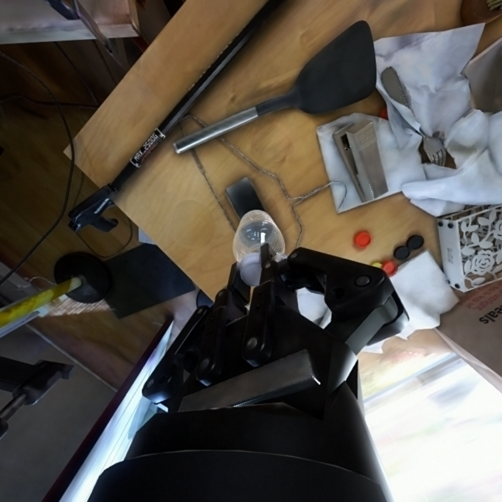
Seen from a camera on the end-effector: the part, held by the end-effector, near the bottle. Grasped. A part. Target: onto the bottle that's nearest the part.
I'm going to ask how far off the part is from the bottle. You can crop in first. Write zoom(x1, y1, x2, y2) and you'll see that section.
zoom(210, 200, 310, 300)
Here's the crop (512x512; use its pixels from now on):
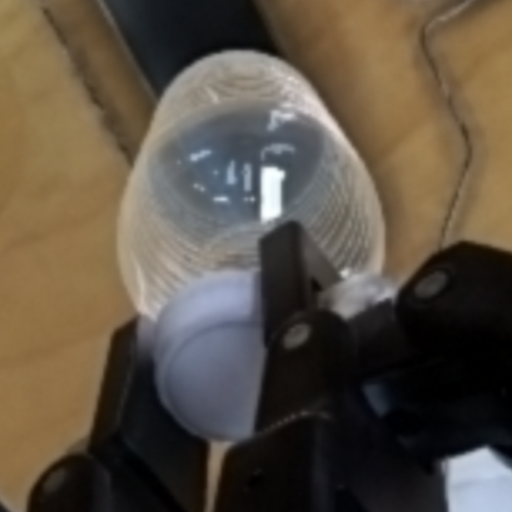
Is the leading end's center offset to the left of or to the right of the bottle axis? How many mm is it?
4.2 mm left
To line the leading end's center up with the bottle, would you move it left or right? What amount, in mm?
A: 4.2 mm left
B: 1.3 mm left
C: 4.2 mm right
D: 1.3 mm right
C
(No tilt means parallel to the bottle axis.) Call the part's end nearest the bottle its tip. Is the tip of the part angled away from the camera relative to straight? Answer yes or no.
no
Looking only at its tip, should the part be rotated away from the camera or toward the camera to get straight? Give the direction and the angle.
Away from the camera, 13.5°
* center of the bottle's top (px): (255,290)
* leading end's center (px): (236,340)
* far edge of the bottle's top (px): (259,356)
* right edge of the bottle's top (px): (326,286)
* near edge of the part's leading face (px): (231,269)
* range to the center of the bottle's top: 19.6 cm
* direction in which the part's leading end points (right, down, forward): [-0.01, -0.50, 0.86]
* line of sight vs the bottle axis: 18.7 degrees
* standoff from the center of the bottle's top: 28.3 mm
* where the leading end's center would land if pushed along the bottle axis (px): (234,288)
